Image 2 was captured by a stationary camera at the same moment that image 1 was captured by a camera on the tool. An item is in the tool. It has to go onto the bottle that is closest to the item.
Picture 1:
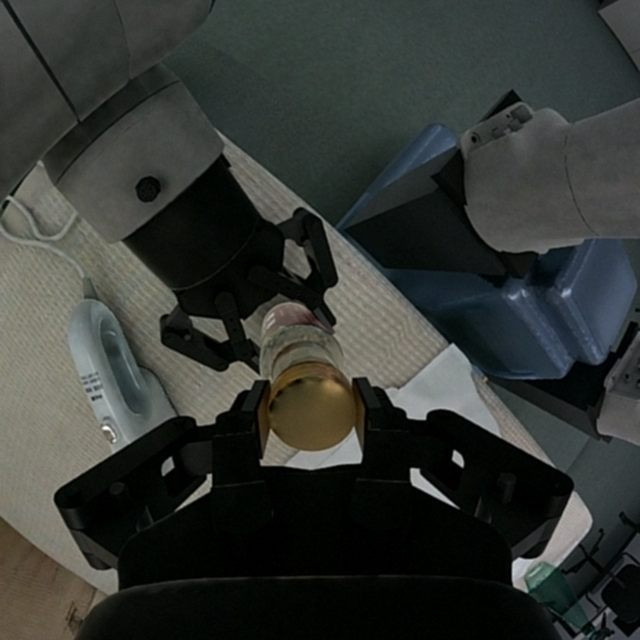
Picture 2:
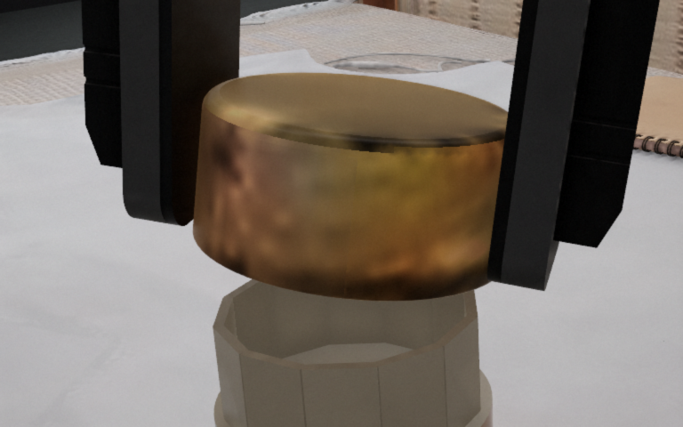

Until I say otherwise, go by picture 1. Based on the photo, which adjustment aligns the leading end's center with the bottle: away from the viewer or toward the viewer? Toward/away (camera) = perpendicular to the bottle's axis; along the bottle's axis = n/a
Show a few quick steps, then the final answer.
Picture 1: leading end at [311, 398], bottle at [310, 387]
Picture 2: leading end at [349, 242], bottle at [345, 306]
Let g be the gap along the axis, d the offset away from picture 1's camera, and s the offset to the right in picture 1
s ≈ -1.1 mm
In picture 1 it looks 5.1 mm out along the axis: 0.39 g + 0.92 d + 0.01 s = 5.1
In picture 2 it looks 8.2 mm out along the axis: 0.91 g + 0.42 d + 0.01 s = 8.2
Solving: g = 8.0 mm, d = 2.2 mm
Answer: Toward

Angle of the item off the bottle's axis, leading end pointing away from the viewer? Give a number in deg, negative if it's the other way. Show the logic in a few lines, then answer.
Leading end at [311, 398]
10 mm back along its center line: [311, 408]
If it were straight, that would be at [314, 406]
The difference has a component of 0.9 px away from the viewer
At about 1.9 px/mm, that's 0.9 / 1.9 = 0.5 mm
Its tail end leans asin(0.5 / 10) = 3° that way, so its leading end points toward the viewer
Answer: -3

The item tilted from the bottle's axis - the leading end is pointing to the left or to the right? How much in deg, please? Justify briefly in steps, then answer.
Leading end at [311, 398]
10 mm back along its center line: [311, 408]
If it were straight, that would be at [314, 406]
The difference has a component of 3.6 px to the left
At about 2.14 px/mm, that's 3.6 / 2.14 = 1.7 mm
Its tail end leans asin(1.7 / 10) = 10° that way, so its leading end points to the right
Answer: 10° right

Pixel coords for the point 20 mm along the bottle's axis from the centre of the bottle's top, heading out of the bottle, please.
[316, 403]

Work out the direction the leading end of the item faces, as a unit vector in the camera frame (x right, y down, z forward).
[-0.02, -0.26, 0.96]

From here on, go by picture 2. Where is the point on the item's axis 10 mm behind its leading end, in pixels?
[357, 168]

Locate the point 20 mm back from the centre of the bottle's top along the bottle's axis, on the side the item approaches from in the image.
[334, 160]

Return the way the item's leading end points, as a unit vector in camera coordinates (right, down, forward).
[-0.09, 0.95, 0.30]

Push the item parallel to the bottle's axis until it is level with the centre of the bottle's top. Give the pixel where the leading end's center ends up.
[353, 299]

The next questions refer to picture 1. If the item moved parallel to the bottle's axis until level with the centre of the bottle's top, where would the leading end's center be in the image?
[309, 392]
